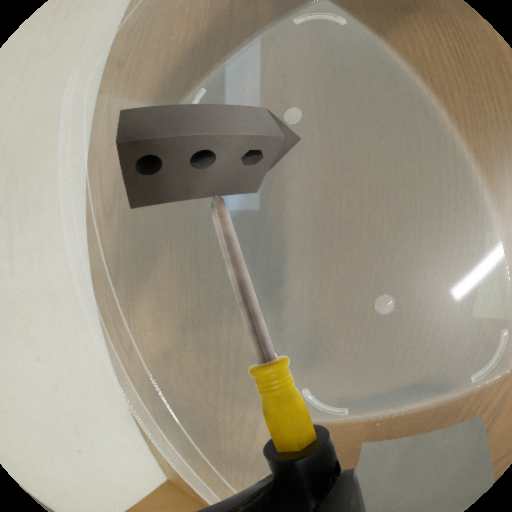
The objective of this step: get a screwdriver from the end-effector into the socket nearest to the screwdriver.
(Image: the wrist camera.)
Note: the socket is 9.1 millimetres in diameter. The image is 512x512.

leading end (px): (214, 193)
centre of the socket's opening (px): (203, 159)
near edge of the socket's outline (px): (200, 150)
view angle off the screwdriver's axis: 54.0°
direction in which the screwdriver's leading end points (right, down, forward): [-0.31, -0.90, 0.31]
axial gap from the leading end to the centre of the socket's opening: 16.7 mm
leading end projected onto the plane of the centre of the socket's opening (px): (203, 156)
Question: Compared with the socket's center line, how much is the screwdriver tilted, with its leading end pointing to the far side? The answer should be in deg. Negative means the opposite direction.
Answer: -0.5
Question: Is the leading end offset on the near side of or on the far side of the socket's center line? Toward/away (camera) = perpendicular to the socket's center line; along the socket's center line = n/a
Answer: near side
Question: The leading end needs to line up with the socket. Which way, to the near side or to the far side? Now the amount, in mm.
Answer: 1.5 mm to the far side
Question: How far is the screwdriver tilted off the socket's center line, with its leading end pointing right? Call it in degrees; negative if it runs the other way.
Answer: 0.7
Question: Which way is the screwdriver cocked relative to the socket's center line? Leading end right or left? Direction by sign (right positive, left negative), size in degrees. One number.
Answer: 0.7
